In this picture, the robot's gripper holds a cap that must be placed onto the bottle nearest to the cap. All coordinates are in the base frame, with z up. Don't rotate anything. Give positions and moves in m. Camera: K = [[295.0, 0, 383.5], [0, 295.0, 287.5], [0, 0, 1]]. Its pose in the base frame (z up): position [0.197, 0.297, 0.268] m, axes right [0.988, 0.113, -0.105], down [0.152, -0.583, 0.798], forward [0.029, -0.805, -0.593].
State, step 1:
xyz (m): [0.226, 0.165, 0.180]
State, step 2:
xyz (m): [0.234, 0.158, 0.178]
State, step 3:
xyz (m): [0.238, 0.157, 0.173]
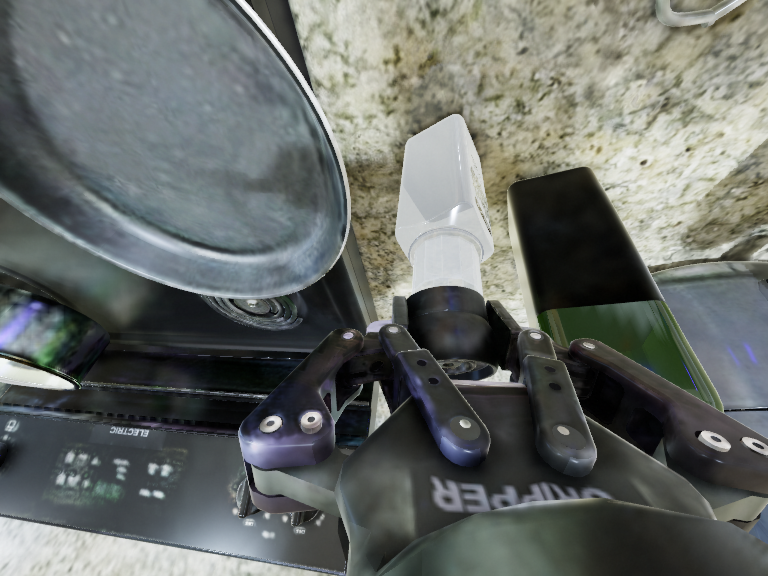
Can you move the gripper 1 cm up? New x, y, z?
[0.238, 0.157, 0.183]

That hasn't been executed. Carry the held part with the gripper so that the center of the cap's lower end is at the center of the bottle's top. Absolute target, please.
[0.239, 0.159, 0.168]
